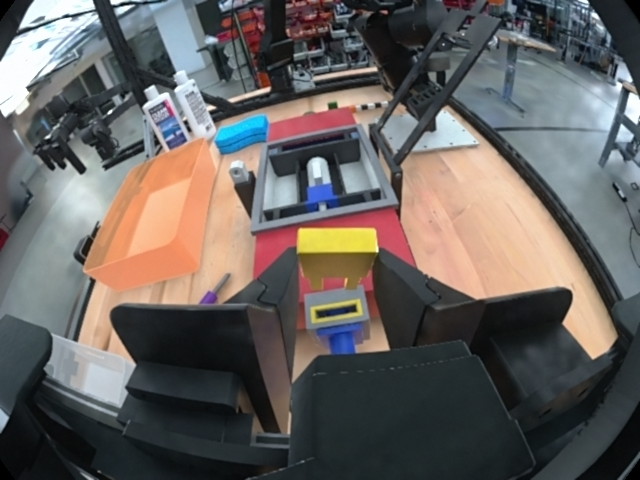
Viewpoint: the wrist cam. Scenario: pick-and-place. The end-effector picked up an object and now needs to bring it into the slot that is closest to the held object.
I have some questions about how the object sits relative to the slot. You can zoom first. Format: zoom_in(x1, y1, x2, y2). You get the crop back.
zoom_in(250, 160, 410, 320)
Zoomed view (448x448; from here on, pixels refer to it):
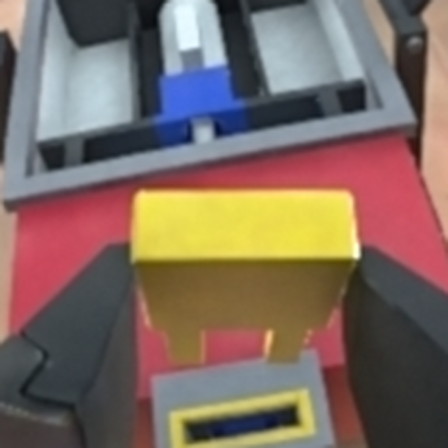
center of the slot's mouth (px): (241, 423)
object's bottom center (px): (234, 361)
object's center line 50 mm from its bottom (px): (242, 258)
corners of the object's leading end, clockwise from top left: (175, 355), (292, 354), (293, 366), (174, 366)
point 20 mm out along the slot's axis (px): (229, 387)
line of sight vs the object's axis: 17.4°
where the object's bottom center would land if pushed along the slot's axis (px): (249, 415)
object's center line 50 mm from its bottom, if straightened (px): (189, 207)
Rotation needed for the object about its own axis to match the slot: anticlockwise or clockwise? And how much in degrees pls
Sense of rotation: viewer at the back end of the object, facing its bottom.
anticlockwise, 6.9°
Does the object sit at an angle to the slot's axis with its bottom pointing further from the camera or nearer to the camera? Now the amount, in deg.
further, 12.9°
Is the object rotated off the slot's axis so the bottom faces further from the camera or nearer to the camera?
further
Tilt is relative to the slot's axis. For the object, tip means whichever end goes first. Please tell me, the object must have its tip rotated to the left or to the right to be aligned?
To the right.
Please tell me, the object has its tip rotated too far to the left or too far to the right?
Too far to the left.
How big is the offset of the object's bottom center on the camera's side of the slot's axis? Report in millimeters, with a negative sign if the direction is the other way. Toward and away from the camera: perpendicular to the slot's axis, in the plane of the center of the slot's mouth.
-1.4
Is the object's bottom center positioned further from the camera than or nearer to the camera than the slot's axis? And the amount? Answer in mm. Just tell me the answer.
further, 1.4 mm
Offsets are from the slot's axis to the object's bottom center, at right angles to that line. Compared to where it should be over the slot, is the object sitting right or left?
right
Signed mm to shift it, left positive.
2.6 mm
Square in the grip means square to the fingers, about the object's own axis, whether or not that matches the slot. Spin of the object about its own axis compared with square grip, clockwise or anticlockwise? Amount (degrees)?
clockwise, 2.0°
